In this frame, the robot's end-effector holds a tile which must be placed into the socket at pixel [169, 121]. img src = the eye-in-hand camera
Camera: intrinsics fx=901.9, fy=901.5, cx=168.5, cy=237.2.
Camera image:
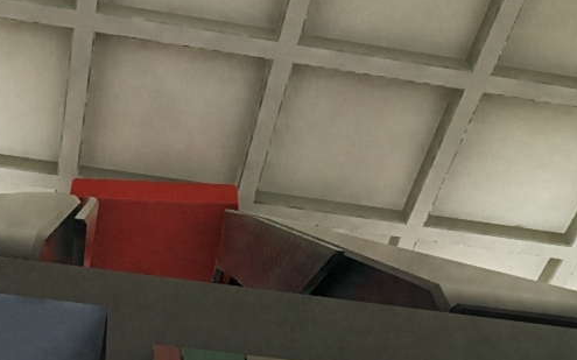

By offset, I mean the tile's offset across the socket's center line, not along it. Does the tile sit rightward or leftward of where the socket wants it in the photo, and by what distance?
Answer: Leftward, 2 mm
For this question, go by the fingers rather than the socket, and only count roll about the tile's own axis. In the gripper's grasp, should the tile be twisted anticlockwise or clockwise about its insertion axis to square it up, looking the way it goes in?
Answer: Clockwise
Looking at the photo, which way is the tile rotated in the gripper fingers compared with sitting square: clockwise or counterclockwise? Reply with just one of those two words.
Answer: counterclockwise
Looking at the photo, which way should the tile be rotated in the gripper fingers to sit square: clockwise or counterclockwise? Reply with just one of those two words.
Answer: clockwise
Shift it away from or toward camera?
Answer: Toward
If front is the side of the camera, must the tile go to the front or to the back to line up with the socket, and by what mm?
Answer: To the front, 17 mm.
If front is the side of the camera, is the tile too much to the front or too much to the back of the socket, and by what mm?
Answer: Too much to the back, 17 mm.
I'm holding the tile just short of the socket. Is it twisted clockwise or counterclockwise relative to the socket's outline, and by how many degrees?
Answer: Counterclockwise, 7 degrees.
